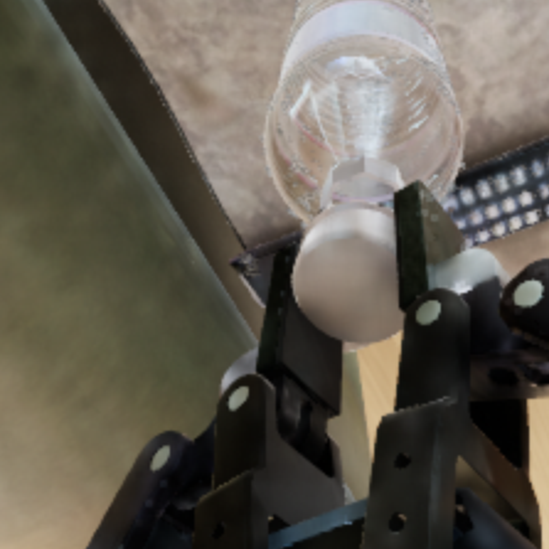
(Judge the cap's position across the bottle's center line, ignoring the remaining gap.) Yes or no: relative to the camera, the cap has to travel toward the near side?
No

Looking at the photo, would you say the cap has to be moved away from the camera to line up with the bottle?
Yes

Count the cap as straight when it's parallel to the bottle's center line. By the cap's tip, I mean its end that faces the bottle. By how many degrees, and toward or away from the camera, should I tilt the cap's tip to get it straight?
5 degrees, toward the camera.

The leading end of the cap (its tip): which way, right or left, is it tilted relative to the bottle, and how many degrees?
Right, 13°

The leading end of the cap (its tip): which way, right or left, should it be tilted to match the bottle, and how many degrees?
Left, 13°
